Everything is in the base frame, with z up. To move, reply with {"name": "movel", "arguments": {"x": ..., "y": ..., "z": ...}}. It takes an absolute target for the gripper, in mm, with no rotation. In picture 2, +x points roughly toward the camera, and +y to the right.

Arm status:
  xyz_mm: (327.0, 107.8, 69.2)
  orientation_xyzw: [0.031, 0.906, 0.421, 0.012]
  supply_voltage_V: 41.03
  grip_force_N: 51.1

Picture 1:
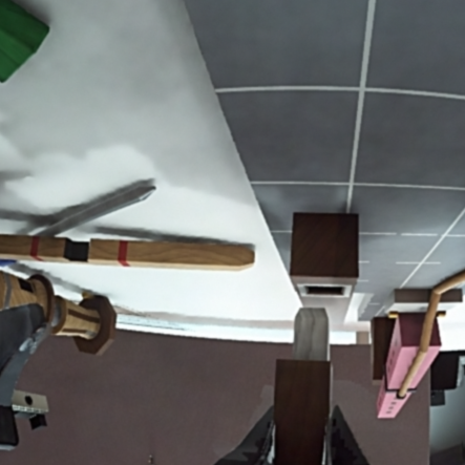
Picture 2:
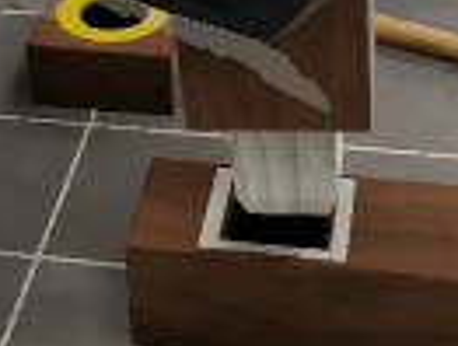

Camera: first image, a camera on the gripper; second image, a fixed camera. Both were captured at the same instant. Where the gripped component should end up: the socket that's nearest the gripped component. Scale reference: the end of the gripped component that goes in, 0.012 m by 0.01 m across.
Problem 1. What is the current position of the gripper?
(327.0, 107.8, 69.2)
